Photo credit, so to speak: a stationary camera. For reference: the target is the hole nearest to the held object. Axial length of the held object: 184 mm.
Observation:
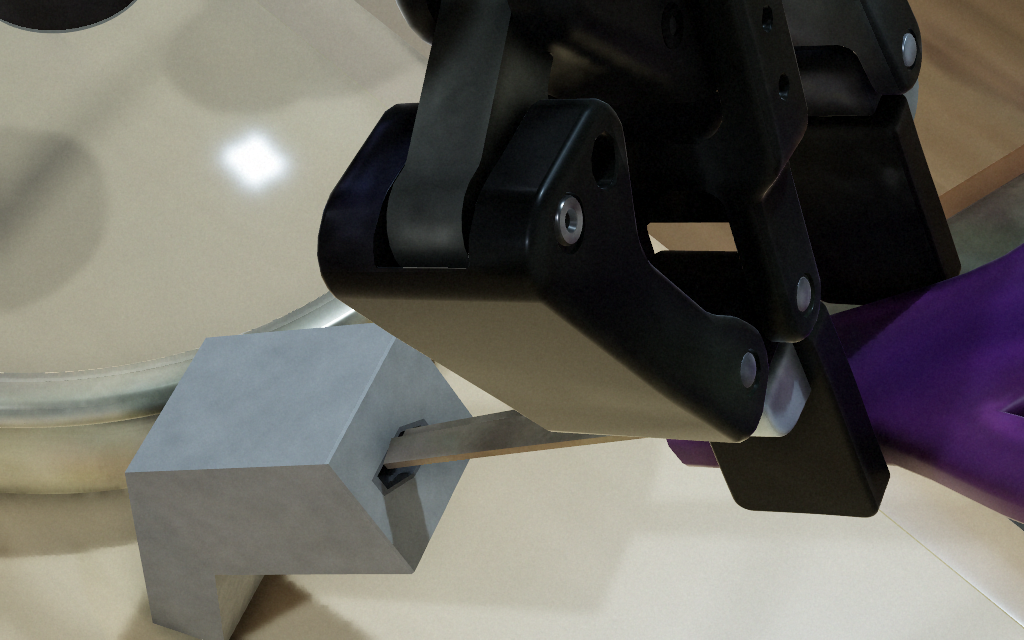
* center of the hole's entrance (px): (404, 457)
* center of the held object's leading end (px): (393, 449)
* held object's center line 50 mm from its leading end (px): (623, 413)
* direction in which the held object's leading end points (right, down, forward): [-0.76, 0.15, 0.63]
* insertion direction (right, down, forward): [-0.80, 0.07, 0.59]
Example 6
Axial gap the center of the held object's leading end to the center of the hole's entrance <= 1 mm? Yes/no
yes
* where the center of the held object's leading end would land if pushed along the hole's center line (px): (390, 449)
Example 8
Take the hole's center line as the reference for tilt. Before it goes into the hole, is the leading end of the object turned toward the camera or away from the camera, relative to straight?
away
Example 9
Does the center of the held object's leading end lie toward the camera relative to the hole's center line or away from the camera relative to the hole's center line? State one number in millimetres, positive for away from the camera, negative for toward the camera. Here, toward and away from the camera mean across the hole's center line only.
-4
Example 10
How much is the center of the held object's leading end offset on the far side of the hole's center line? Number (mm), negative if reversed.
-4
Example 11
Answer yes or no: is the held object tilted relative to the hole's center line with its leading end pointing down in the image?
yes
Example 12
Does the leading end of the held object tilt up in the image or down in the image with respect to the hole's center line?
down
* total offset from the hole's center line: 4 mm
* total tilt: 5.7°
